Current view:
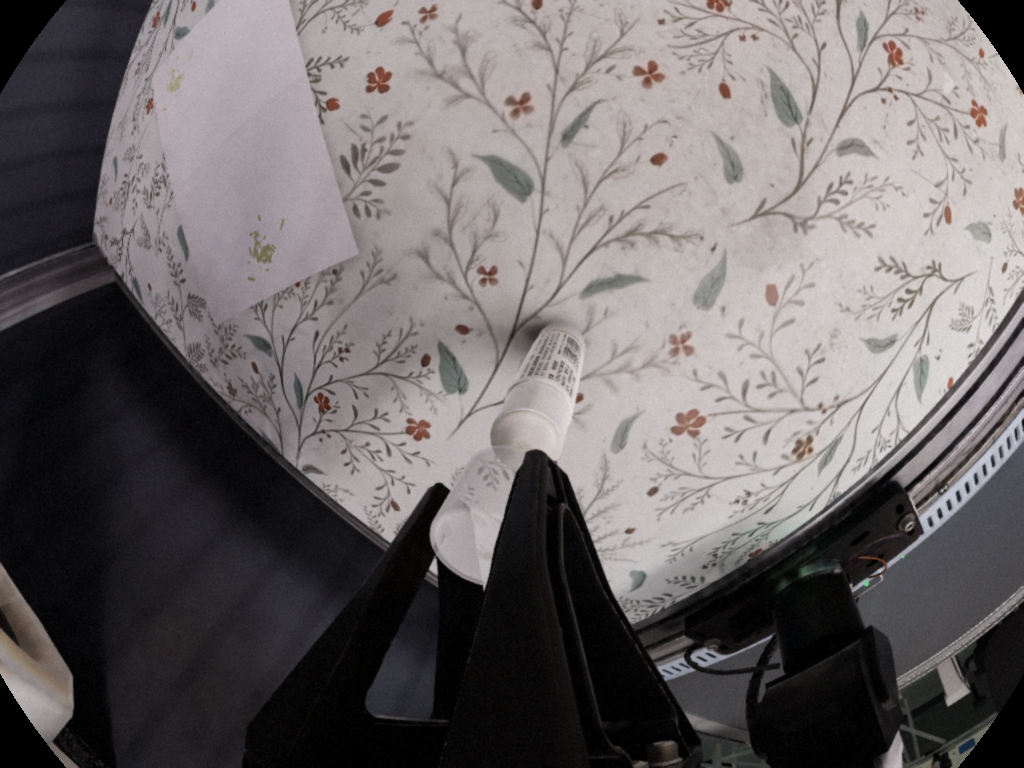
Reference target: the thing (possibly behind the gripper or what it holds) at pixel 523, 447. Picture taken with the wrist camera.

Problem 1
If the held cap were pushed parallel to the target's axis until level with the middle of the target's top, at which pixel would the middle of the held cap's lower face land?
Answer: (524, 447)
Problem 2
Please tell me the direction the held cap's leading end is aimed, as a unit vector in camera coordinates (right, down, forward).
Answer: [0.24, -0.37, 0.90]
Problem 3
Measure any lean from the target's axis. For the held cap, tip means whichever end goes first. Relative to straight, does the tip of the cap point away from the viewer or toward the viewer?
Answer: away
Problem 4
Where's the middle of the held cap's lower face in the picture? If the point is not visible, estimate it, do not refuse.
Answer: (509, 486)
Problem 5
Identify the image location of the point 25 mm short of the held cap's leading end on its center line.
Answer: (480, 551)
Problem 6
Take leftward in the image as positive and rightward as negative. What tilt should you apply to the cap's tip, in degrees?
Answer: 2°
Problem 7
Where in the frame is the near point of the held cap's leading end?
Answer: (523, 449)
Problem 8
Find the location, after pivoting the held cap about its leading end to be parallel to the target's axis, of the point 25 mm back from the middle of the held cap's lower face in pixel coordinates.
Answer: (482, 555)
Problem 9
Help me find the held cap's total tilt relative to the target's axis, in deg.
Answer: 3 deg
